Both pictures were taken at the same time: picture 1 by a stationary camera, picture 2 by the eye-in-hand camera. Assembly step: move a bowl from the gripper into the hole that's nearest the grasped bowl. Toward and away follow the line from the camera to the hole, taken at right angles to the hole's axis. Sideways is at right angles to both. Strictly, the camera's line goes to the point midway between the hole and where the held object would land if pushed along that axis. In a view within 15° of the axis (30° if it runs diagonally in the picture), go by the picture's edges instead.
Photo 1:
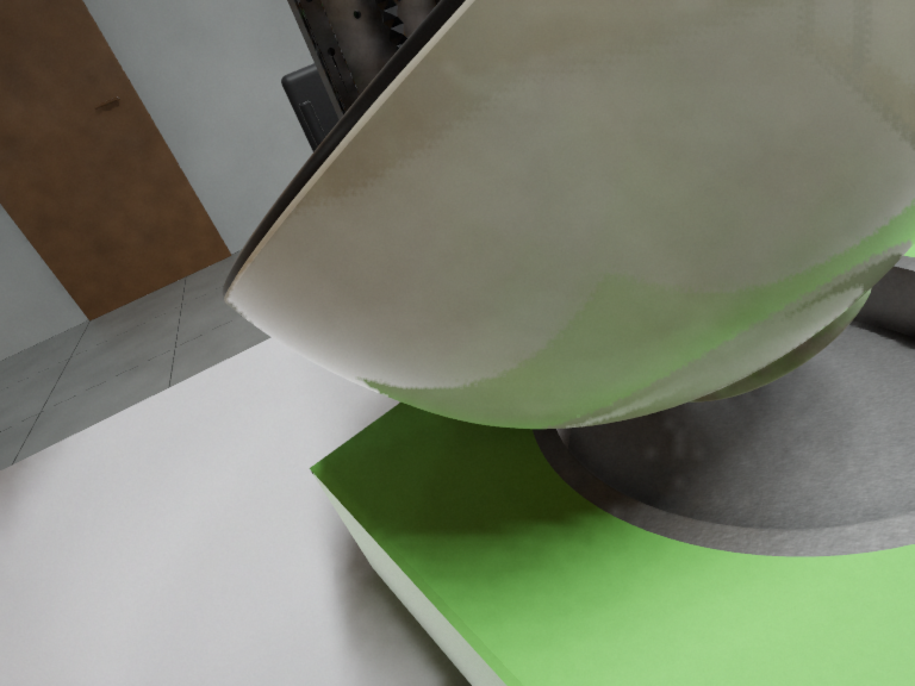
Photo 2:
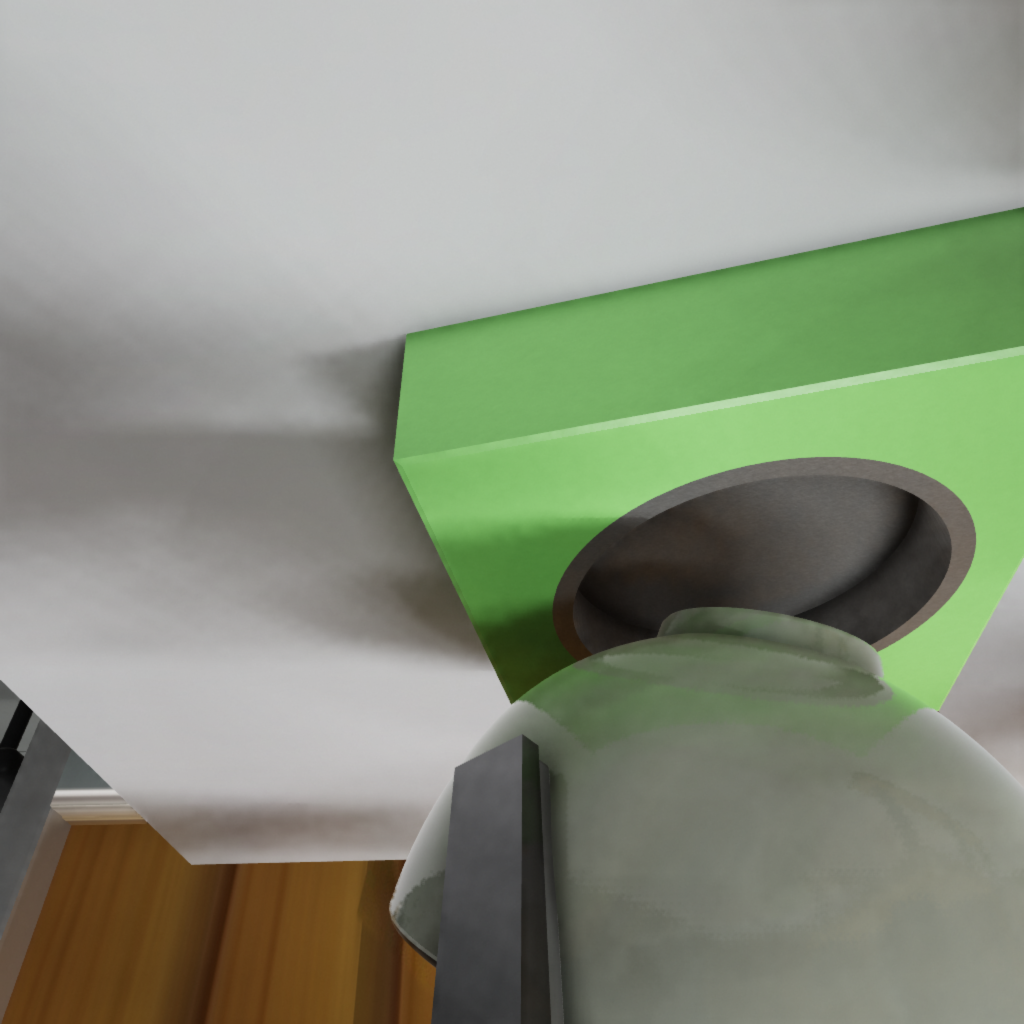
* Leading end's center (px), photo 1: (748, 315)
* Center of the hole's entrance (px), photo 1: (753, 360)
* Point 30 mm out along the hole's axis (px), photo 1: (735, 206)
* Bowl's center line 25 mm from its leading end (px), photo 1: (661, 208)
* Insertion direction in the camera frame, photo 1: [0.33, 0.81, 0.48]
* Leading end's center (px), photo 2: (766, 641)
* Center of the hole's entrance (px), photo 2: (754, 601)
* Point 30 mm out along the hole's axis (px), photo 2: (797, 741)
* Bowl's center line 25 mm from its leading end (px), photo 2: (749, 772)
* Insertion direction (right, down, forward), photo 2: [-0.03, -0.75, 0.66]
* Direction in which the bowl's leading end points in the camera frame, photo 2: [0.26, -0.90, 0.36]
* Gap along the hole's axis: 9.7 mm
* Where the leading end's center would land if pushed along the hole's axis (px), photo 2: (754, 600)
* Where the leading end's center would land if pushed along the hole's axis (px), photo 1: (753, 359)
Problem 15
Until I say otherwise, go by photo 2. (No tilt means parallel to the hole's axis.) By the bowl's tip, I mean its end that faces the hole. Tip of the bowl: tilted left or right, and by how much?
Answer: Right by 23°
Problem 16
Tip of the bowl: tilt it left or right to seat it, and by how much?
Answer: Left by 23°
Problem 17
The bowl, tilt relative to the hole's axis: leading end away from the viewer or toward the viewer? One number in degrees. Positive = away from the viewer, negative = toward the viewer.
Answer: -11
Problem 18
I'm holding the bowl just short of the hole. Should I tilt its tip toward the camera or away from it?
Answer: Away from the camera.
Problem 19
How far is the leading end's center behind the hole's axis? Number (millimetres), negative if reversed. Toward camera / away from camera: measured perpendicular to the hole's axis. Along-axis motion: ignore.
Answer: -0.1
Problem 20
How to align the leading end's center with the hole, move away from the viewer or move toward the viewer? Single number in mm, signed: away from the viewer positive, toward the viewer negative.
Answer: +0.1
